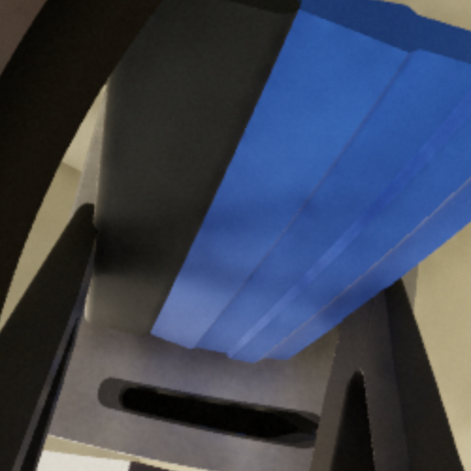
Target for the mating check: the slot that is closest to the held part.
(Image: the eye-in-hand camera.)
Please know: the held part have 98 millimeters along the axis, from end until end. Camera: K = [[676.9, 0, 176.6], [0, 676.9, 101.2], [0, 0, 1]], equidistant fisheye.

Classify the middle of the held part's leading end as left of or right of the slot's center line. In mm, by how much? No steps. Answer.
Left, 8 mm
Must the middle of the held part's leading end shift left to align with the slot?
No
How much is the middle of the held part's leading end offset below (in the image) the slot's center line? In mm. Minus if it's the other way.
-17
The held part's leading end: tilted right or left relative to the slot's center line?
Left
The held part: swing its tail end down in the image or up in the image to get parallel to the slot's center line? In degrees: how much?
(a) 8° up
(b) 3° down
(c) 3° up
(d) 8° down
d
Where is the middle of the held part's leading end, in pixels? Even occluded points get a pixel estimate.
[187, 336]
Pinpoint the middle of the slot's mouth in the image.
[225, 416]
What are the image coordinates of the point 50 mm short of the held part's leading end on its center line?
[247, 250]
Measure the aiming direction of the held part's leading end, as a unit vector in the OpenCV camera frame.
[-0.15, 0.54, 0.83]
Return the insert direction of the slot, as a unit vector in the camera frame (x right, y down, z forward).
[-0.06, 0.43, 0.90]
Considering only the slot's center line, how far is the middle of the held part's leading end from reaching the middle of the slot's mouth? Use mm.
Unclear when looking along the axis: roughly 0 to 13 mm. A look from the side would settle it.
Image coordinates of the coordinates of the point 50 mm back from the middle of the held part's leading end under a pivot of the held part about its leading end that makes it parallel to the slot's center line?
[215, 298]
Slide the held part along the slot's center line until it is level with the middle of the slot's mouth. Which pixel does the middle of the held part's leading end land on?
[187, 337]
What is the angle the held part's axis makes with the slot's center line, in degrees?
9°
